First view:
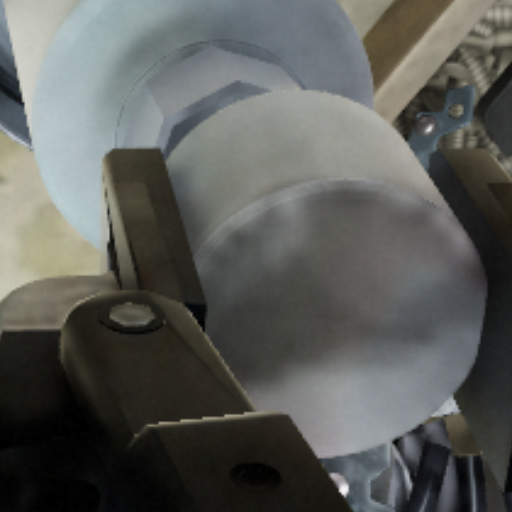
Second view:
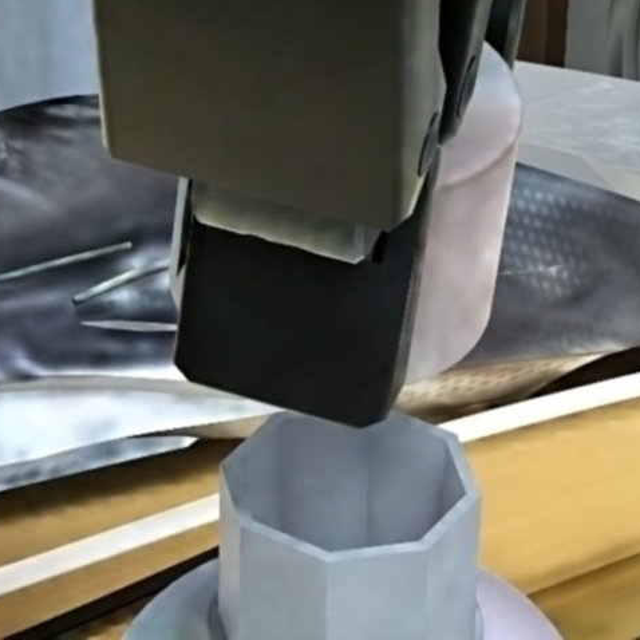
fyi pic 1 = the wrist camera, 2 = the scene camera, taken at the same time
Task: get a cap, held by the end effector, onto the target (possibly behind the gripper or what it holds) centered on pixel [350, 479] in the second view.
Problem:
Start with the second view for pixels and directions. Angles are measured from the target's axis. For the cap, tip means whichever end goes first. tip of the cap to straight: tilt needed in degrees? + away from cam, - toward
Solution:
-2.8°

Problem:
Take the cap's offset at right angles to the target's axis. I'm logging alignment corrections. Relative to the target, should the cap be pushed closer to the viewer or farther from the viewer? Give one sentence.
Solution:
It should be pushed closer to the viewer.

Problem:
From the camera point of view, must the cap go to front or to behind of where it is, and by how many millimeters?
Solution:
To front, 1.2 mm

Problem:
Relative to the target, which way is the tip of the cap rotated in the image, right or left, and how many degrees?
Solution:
Left, 5.1 degrees

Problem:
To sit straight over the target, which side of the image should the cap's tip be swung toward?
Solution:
Right

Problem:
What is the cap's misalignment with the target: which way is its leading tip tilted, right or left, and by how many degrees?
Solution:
Left, 5.1 degrees

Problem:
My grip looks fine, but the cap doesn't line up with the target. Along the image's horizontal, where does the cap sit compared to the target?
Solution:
To the left of it.

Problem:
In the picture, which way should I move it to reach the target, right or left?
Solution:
right
